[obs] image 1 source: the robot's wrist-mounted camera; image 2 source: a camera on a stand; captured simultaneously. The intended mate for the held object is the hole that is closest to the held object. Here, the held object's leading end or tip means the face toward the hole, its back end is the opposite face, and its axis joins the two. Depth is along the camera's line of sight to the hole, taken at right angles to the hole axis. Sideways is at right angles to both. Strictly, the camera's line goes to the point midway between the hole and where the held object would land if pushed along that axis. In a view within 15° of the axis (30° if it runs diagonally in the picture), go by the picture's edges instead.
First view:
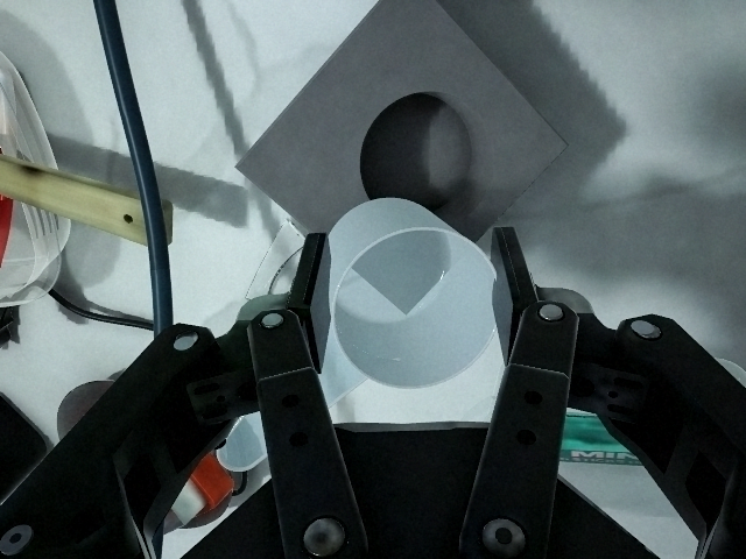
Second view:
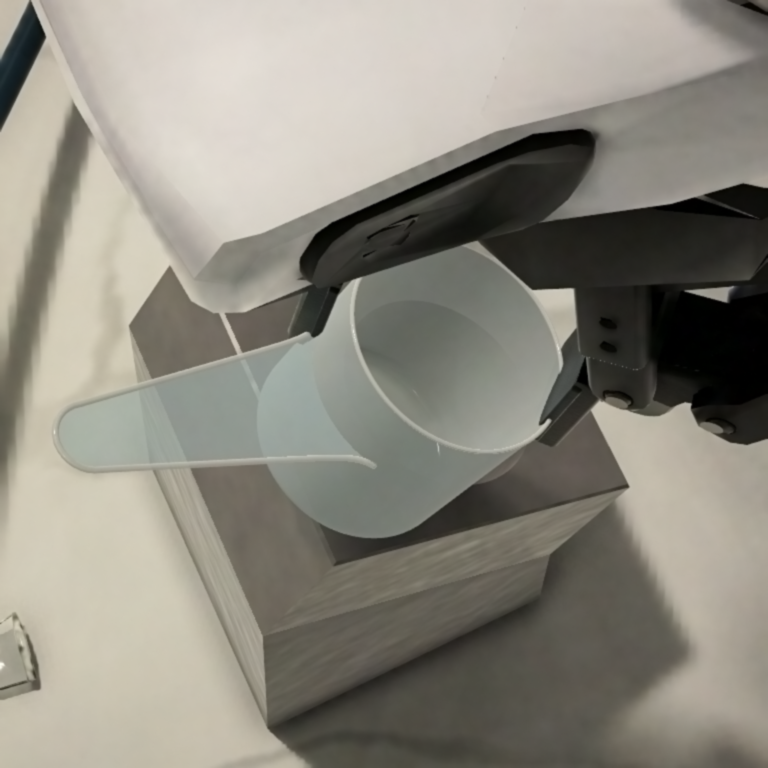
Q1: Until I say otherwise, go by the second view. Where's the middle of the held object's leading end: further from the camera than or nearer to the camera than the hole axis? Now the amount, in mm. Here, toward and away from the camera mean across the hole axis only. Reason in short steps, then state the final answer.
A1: The second view: leading end at (349, 443), hole at (439, 390)
The first view: leading end at (386, 260), hole at (428, 163)
Let g be the gap along the axis, d the offset away from the second view's camera, and s the offset to the right in the second view
s ≈ -6.4 mm
In the second view it looks -21.1 mm out along the axis: 0.67 g + 0.74 d + 0.01 s = -21.1
In the first view it looks 35.9 mm across the axis (down is positive): -0.99 d - 0.15 s = 35.9
Solving: g = 7.6 mm, d = -35.3 mm
Answer: 35.3 mm nearer
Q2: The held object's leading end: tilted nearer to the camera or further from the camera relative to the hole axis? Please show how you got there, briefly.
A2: If it were straight, the held object would be seen about 39° from end-on
It's seen about 38° from end-on
Its back end leans 39 - 38 = 1° nearer to the camera, so its leading end points further from the camera
Answer: further
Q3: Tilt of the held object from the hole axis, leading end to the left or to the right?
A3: left
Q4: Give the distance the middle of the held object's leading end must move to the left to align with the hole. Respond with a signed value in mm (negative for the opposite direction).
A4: -6.4
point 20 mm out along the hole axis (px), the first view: (441, 169)
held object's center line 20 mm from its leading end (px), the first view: (397, 279)
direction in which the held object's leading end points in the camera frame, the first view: [-0.17, -0.32, 0.93]
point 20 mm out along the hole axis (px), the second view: (481, 346)
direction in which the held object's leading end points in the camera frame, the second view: [-0.46, 0.44, 0.77]
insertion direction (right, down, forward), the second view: [-0.44, 0.49, 0.75]
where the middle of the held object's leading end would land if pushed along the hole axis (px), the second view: (333, 460)
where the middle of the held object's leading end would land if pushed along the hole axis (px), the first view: (382, 255)
